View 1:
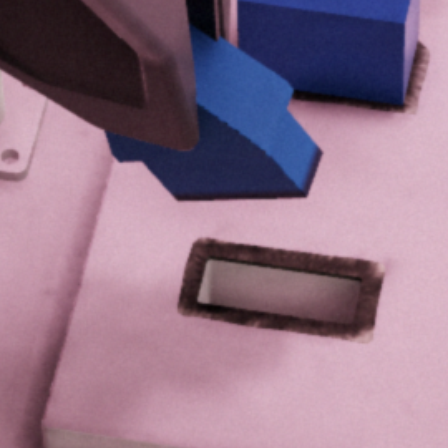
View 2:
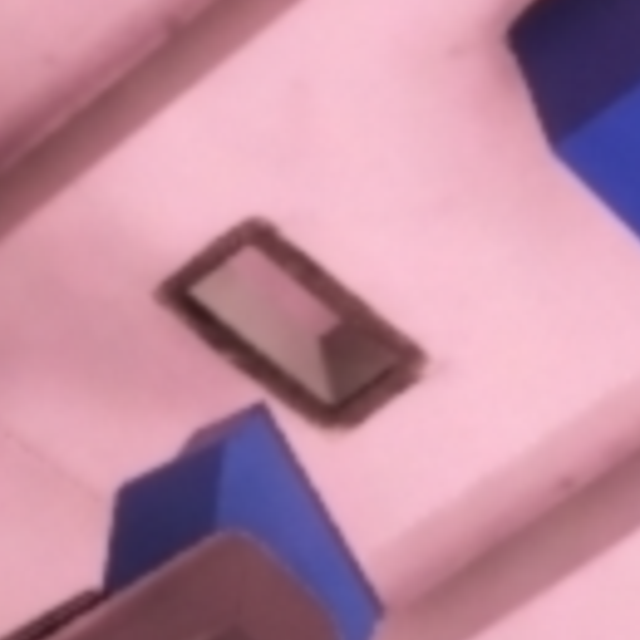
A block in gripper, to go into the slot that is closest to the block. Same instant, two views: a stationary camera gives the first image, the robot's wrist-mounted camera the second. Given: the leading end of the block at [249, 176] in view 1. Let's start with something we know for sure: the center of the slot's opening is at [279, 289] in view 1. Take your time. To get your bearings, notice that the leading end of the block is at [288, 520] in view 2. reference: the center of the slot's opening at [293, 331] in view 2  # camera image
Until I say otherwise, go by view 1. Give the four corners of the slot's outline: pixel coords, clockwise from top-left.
[207, 254], [363, 277], [353, 325], [195, 302]
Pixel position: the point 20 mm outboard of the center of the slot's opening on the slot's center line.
[278, 187]
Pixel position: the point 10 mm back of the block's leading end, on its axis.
[207, 128]
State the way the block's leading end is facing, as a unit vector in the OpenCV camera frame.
[0.49, 0.52, 0.70]
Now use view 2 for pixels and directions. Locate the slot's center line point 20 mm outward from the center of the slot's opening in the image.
[324, 500]
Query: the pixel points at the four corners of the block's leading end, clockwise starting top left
[192, 432], [263, 399], [385, 609], [313, 638]
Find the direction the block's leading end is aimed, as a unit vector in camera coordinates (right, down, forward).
[0.27, -0.28, 0.92]
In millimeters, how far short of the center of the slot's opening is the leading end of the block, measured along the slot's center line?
23.2 mm
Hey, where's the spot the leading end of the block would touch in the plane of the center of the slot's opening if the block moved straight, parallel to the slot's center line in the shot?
[256, 321]
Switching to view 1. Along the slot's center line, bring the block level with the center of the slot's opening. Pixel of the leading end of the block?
[252, 295]
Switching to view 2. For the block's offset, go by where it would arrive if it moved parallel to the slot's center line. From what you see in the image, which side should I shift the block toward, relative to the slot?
The right
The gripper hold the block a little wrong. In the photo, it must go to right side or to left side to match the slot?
Right side
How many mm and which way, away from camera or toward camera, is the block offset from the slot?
1.8 mm toward the camera.
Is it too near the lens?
Yes
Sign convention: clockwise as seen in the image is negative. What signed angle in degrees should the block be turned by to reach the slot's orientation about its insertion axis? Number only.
9
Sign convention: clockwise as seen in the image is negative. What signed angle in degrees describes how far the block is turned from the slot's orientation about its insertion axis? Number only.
-9
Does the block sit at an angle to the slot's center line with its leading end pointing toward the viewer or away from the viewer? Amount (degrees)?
22° away
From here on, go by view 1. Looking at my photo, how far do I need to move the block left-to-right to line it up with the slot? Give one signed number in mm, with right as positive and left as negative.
+3.3 mm
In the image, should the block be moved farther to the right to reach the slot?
Yes
